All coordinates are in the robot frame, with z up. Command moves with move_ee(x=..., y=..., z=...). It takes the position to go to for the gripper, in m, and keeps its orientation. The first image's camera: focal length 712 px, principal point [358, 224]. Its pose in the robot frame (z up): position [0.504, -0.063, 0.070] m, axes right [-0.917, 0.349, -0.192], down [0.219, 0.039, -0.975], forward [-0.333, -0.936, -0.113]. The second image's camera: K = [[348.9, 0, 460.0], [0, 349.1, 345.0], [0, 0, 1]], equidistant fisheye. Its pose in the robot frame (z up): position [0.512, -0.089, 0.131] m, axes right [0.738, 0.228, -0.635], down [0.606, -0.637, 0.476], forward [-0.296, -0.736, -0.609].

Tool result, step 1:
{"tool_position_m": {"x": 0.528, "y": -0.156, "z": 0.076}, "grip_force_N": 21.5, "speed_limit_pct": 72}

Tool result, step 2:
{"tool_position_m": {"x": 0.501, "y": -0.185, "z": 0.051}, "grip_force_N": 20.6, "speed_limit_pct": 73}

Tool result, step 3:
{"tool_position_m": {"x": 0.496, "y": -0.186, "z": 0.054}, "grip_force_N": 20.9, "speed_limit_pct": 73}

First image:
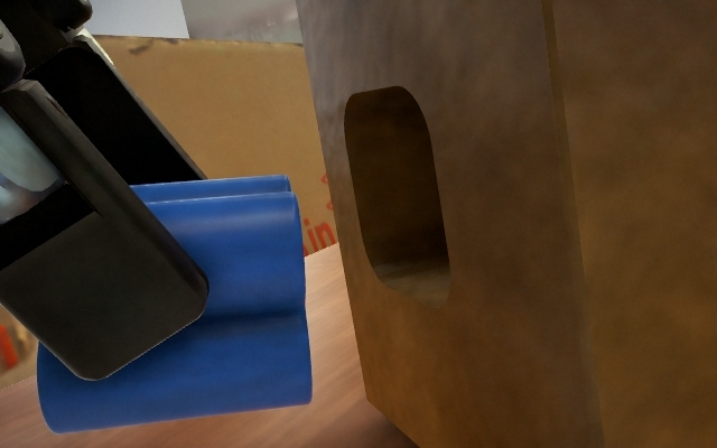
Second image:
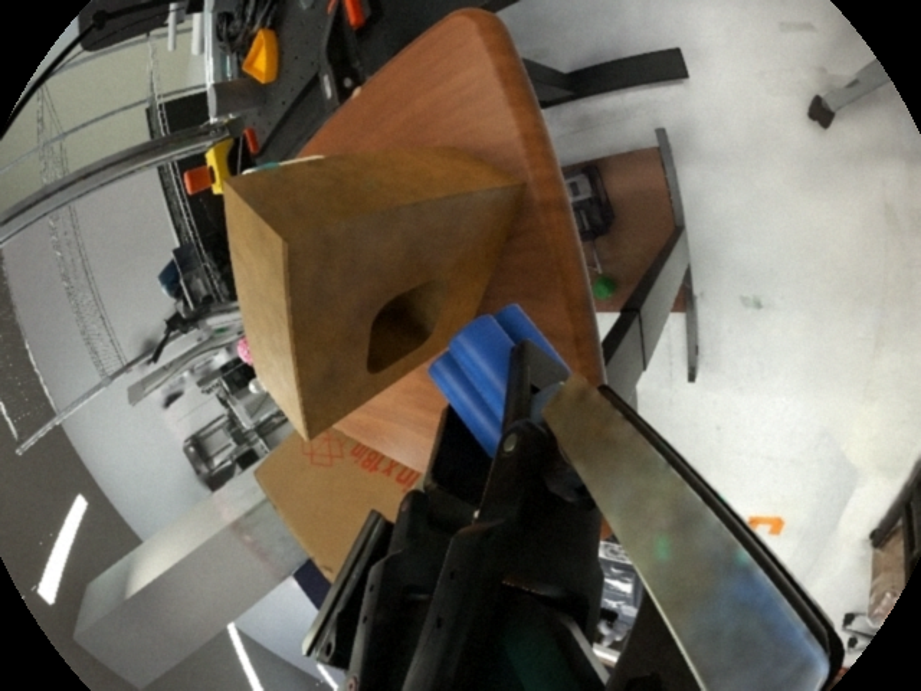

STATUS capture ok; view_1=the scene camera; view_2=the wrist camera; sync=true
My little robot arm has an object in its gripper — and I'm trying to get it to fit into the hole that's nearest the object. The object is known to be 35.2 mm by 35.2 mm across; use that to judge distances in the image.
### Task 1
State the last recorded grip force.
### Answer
20.9 N
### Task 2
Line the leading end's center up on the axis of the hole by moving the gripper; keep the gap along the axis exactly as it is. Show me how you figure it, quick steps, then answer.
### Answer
Now at {"x": 0.496, "y": -0.186, "z": 0.054}
Move by {"x": 0.000, "y": -0.006, "z": 0.011}
x: 0.496 + 0.000 = 0.496
y: -0.186 - 0.006 = -0.192
z: 0.054 + 0.011 = 0.065
Final answer: move_ee(x=0.496, y=-0.192, z=0.065)
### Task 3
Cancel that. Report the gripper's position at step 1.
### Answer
{"x": 0.528, "y": -0.156, "z": 0.076}
